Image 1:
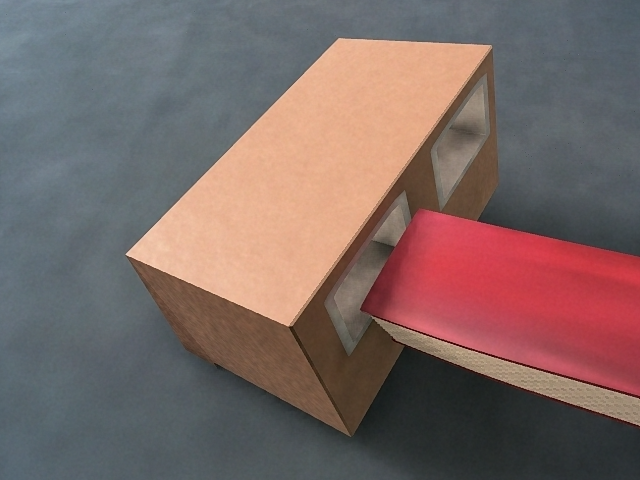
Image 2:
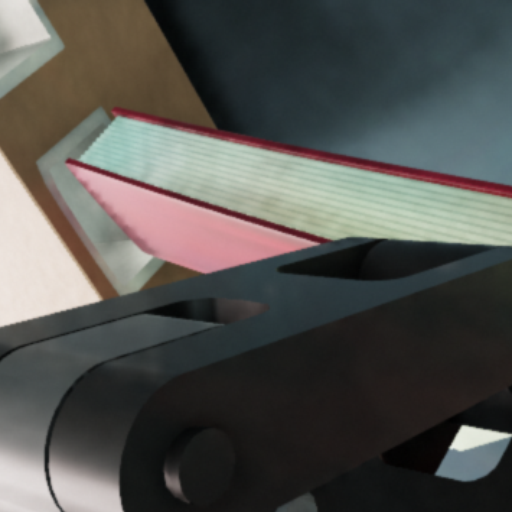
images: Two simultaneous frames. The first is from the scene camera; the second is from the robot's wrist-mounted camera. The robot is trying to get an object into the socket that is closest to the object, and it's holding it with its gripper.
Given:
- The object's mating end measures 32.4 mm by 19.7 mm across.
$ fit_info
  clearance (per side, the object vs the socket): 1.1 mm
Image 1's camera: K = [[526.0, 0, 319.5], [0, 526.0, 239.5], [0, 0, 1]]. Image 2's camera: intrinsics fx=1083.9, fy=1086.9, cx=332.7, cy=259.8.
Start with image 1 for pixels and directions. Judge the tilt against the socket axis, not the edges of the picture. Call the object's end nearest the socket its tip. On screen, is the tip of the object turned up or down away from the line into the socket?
down
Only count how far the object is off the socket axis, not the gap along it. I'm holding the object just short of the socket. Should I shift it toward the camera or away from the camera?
I should shift it toward the camera.
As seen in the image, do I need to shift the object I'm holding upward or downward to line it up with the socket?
downward
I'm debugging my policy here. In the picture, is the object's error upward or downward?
Upward
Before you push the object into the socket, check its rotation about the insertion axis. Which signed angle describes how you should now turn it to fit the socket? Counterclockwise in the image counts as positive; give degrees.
-12°
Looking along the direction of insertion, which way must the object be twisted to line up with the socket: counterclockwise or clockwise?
clockwise
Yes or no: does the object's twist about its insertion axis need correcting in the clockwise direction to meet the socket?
Yes
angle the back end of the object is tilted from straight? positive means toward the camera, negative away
+15°
